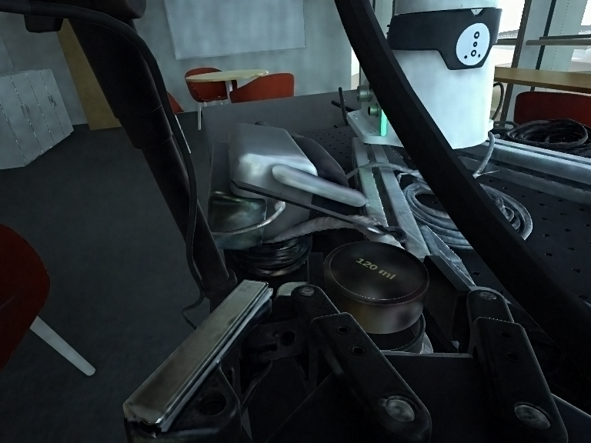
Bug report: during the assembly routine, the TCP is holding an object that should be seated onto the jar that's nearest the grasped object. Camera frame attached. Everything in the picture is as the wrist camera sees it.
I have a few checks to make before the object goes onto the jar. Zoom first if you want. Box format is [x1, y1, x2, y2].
[280, 240, 470, 430]
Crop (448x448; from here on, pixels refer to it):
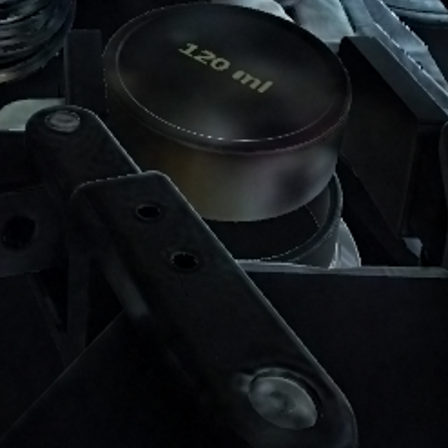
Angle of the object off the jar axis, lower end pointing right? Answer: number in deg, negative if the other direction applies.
-5
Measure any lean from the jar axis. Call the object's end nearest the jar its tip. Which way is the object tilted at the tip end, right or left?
Left
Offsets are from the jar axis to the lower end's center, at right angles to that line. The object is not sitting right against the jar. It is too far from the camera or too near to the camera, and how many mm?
Too near to the camera, by 2.8 mm.
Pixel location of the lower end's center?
[214, 132]
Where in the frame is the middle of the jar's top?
[231, 179]
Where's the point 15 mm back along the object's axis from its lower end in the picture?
[223, 72]
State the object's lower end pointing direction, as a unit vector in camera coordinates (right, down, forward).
[-0.01, 0.88, 0.47]
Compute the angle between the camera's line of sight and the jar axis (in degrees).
47°
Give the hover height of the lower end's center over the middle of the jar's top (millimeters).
15.0 mm
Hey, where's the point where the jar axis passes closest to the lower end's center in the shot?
[234, 125]
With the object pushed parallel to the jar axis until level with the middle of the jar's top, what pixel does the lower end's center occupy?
[212, 186]
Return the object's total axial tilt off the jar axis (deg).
5°
